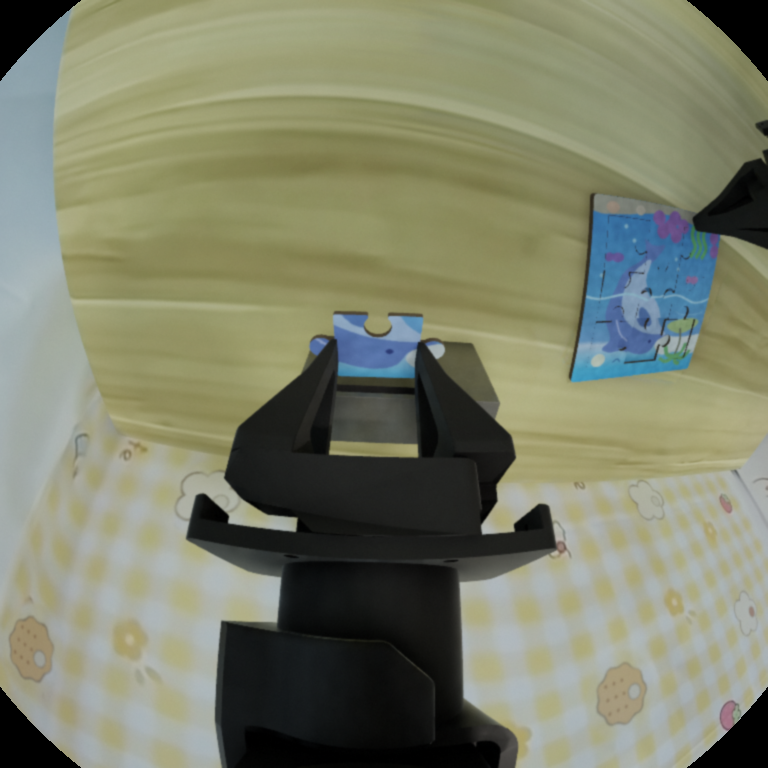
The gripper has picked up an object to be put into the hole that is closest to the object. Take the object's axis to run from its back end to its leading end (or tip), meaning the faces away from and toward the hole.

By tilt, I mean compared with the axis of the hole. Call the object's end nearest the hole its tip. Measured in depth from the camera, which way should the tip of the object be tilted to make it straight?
Toward the camera

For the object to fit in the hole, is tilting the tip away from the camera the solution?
No

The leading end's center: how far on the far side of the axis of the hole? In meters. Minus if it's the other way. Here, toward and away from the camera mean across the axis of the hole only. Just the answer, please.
0.0017

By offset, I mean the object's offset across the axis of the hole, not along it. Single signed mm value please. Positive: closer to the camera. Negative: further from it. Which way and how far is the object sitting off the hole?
-1.7

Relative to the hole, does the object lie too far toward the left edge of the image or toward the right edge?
It lies too far toward the left edge.

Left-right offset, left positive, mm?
3.6 mm

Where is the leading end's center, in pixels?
[376, 375]

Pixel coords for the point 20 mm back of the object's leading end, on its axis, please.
[377, 346]

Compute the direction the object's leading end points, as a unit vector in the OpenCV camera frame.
[-0.04, 0.67, 0.75]

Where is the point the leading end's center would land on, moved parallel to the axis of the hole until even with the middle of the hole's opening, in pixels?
[375, 387]

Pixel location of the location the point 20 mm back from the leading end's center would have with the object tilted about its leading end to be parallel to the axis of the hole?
[378, 340]
